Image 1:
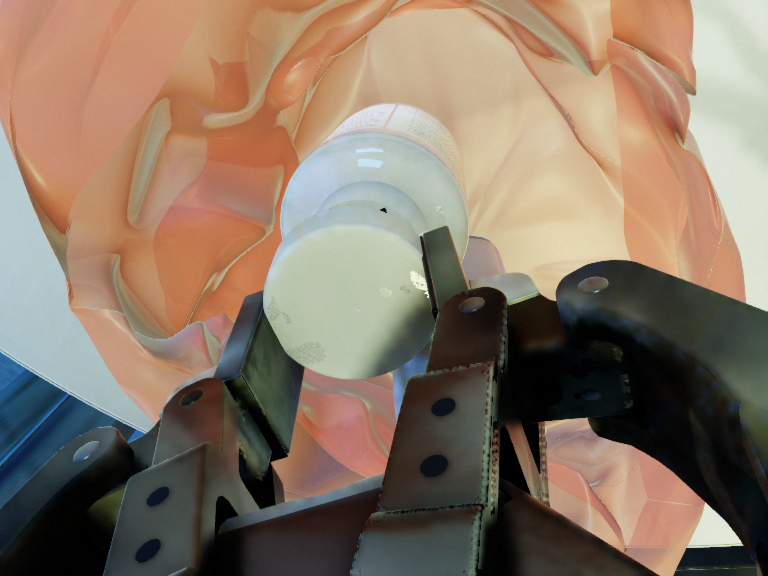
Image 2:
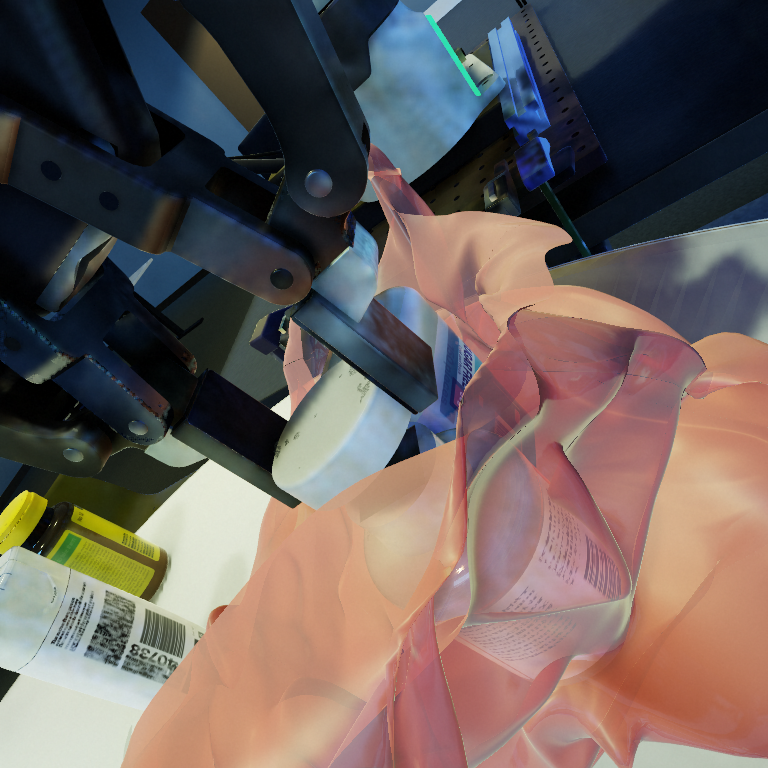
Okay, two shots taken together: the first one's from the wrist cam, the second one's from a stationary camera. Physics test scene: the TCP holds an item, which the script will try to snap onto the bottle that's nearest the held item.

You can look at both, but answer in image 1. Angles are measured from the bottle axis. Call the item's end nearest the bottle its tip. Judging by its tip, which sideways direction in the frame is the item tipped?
Left

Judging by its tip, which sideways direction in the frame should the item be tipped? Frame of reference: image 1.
Right

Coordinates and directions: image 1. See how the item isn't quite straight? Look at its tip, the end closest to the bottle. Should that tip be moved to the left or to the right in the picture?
Right

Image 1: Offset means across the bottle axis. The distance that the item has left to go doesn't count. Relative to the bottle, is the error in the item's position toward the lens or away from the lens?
Away from the lens
